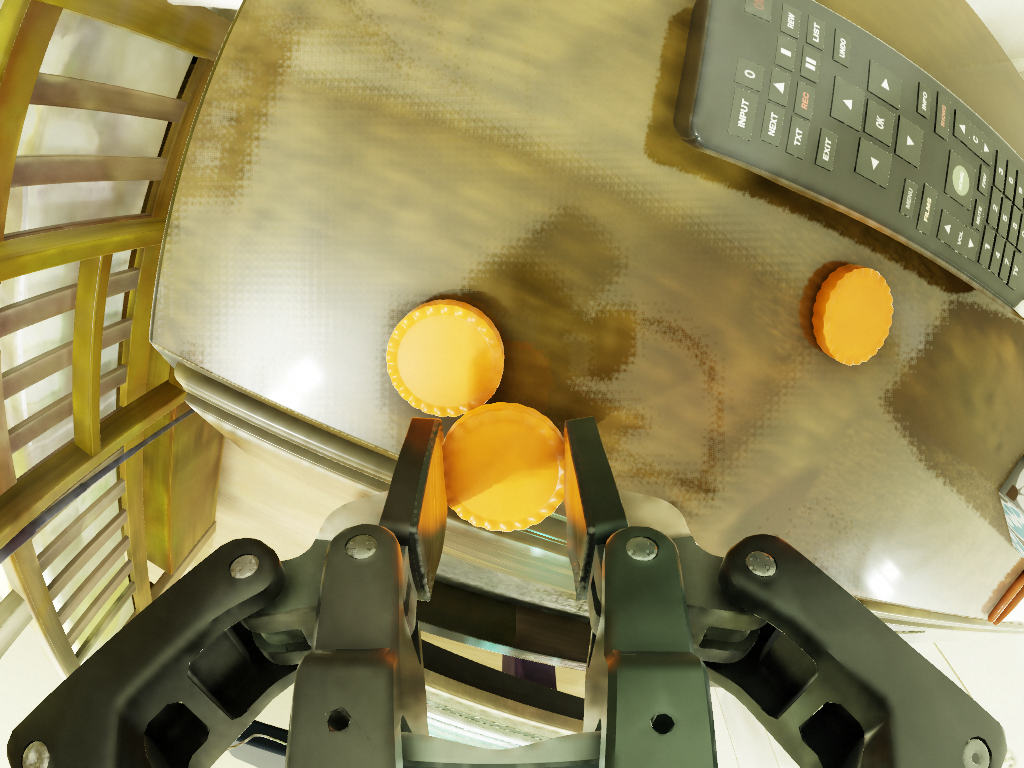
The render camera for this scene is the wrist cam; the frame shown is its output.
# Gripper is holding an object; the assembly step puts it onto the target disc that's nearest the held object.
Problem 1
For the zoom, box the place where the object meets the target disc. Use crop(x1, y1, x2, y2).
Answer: crop(320, 190, 700, 570)
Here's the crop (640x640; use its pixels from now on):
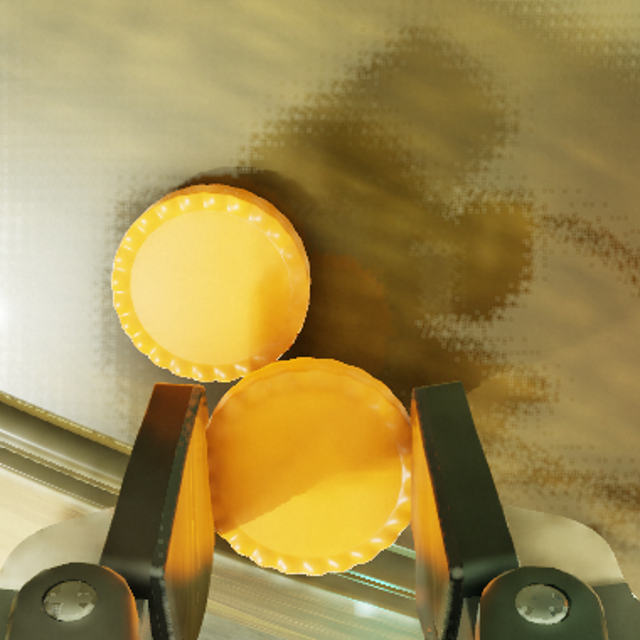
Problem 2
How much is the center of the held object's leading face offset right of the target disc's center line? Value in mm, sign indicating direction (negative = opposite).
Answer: 20
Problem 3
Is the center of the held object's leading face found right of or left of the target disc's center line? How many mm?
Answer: right, 20 mm
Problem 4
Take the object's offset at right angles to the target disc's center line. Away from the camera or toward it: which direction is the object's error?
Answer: Away from the camera.
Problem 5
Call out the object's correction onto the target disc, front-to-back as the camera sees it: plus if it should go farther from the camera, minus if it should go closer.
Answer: -16 mm
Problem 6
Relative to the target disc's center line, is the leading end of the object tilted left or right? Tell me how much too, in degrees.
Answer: right, 1°
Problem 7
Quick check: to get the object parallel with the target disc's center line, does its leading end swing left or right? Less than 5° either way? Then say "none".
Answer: none
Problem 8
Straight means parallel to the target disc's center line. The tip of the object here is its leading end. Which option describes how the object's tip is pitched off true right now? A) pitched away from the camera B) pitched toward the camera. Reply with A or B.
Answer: A
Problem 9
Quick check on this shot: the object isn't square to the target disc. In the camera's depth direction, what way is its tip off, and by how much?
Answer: Away from the camera, 7°
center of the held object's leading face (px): [310, 460]
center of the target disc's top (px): [208, 291]
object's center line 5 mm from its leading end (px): [309, 474]
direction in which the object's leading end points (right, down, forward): [0.00, -0.24, 0.97]
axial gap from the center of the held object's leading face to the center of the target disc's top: 17 mm
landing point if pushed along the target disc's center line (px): [312, 407]
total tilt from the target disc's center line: 8°
